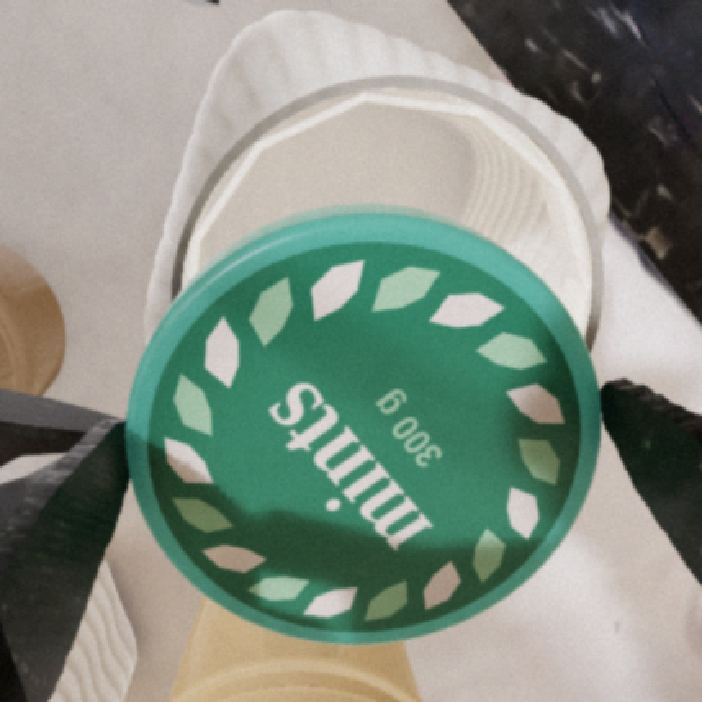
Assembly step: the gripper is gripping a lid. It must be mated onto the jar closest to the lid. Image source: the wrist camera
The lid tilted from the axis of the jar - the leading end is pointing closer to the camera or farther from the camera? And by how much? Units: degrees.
Farther, 0.2°
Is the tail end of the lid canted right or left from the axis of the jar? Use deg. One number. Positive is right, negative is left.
-0.3
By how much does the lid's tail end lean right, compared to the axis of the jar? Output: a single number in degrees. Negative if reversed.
-0.3
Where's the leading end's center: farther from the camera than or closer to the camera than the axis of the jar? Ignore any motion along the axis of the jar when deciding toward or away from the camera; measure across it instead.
Farther
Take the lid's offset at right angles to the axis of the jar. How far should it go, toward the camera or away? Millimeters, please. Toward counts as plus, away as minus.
+18.9 mm
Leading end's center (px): (358, 432)
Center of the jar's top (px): (387, 316)
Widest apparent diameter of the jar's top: 442 px
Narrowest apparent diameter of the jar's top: 417 px
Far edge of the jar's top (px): (438, 496)
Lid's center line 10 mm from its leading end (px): (363, 454)
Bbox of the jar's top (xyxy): [169, 76, 604, 503]
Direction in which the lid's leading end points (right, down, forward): [-0.01, -0.40, 0.92]
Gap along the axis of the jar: 7.8 mm
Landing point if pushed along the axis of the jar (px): (355, 417)
